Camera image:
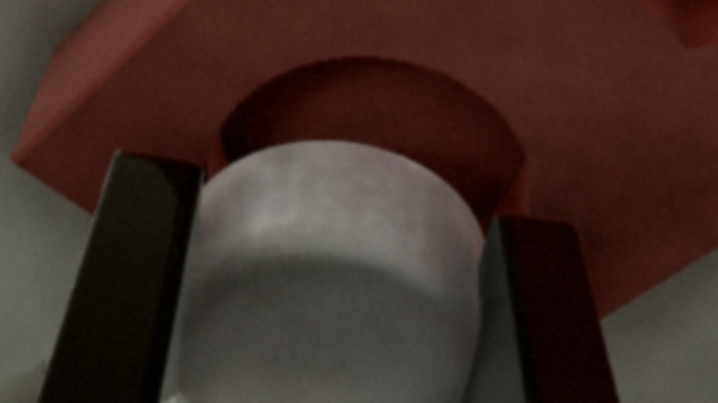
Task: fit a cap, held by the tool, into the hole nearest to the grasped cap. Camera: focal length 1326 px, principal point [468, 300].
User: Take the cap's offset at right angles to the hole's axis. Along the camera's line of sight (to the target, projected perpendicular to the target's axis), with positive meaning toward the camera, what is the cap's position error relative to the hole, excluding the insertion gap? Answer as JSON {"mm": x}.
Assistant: {"mm": -4.3}

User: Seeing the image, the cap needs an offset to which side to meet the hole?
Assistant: The right

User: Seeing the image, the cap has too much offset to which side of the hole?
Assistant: The left
